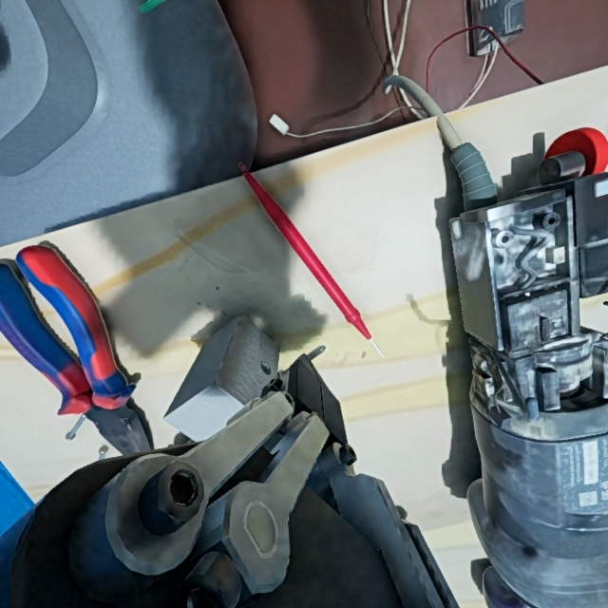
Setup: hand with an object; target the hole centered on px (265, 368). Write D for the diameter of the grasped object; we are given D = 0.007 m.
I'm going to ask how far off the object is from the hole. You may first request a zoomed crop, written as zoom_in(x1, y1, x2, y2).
zoom_in(240, 340, 340, 440)
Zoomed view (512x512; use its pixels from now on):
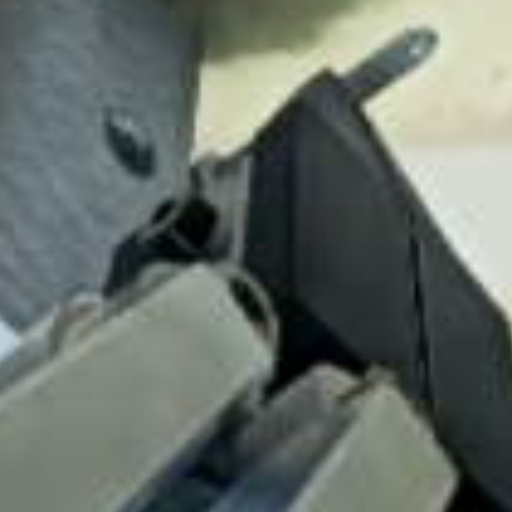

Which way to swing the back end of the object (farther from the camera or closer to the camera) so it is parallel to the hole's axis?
Farther

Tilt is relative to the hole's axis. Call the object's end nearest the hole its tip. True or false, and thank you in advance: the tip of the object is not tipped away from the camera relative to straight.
False

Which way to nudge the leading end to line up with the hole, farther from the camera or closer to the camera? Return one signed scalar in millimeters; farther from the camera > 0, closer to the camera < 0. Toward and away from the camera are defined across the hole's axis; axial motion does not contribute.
6.8

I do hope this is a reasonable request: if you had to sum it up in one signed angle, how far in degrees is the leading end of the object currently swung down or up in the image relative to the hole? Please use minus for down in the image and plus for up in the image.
-2°

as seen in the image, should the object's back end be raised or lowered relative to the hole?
it should be lowered.

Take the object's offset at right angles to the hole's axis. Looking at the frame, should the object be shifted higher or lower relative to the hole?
Higher

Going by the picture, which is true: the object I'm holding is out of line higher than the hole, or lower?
lower

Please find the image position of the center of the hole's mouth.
(131, 145)

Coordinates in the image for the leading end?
(204, 193)

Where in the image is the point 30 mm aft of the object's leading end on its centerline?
(418, 43)

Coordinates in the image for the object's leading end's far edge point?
(219, 183)

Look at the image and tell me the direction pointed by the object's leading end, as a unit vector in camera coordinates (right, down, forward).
[-0.74, 0.59, 0.33]

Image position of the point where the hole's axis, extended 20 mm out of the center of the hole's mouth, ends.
(266, 54)

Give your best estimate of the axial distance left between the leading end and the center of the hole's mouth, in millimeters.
8.4 mm

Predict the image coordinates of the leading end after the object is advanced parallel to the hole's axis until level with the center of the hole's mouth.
(146, 231)

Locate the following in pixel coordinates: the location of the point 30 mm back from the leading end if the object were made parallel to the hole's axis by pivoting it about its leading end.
(430, 47)

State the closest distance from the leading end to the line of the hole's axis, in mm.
11.1 mm
